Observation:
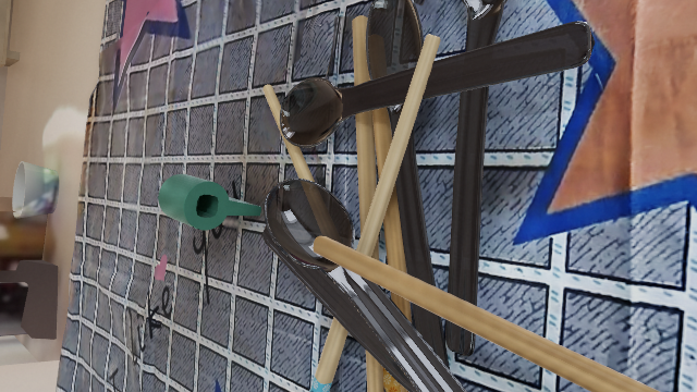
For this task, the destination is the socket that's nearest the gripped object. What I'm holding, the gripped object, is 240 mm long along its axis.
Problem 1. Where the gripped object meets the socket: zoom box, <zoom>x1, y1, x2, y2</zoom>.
<zoom>110, 122, 380, 392</zoom>
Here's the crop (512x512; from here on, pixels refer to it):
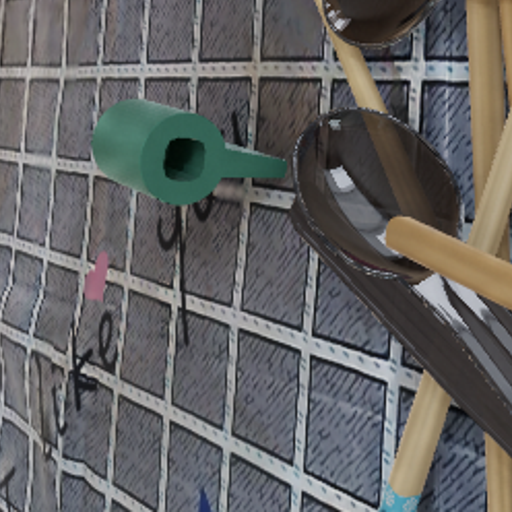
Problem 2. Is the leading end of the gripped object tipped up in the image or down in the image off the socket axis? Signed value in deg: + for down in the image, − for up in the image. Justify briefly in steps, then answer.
Leading end at [397, 232]
30 mm back along its center line: [479, 271]
If it were straight, that would be at [486, 262]
The difference has a component of 10.6 px down in the image
At about 5.14 px/mm, that's 10.6 / 5.14 = 2.1 mm
Its rear end leans asin(2.1 / 30) = 4° that way, so its leading end points up in the image
So: -4
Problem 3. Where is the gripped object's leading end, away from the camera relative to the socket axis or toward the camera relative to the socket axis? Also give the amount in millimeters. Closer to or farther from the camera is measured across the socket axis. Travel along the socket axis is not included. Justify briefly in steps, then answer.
Leading end at [397, 232], socket at [184, 159]
Gap along the axis ≈ 110.2 mm
Pushed straight in, it lands at [177, 155]
Its miss has a component of 8.5 px toward the camera
Scale that way ≈ 3.16 px/mm
Offset = 8.5 / 3.16 = 2.7 mm
So: toward, 2.7 mm
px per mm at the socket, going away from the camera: 3.1
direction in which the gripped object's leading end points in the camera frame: [-0.57, -0.20, 0.80]
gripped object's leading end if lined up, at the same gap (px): [406, 237]
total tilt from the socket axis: 4 degrees
